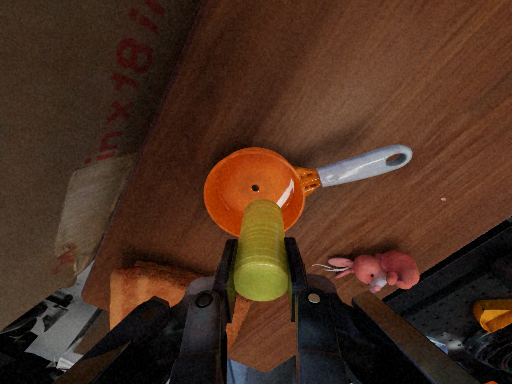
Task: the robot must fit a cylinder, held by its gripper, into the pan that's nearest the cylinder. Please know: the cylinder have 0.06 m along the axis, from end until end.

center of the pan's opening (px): x=253, y=200
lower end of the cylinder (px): x=262, y=215
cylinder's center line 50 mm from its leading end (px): x=260, y=267
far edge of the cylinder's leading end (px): x=261, y=230
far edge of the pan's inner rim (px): x=251, y=237
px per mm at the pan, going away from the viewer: 1.0
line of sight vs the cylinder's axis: 35 degrees
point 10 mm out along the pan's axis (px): x=253, y=206
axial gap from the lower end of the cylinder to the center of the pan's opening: 28 mm
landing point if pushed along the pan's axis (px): x=263, y=197
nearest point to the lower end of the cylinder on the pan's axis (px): x=251, y=218

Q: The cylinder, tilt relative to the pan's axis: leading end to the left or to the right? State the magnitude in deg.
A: 0 degrees

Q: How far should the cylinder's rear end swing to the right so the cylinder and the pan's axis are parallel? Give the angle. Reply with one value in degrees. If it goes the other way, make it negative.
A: 0

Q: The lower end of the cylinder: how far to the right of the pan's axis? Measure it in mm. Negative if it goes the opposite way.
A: 8

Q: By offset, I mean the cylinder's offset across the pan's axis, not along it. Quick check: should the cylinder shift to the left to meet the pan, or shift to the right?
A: It should shift to the left.

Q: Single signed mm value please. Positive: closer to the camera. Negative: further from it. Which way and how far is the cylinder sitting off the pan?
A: 4
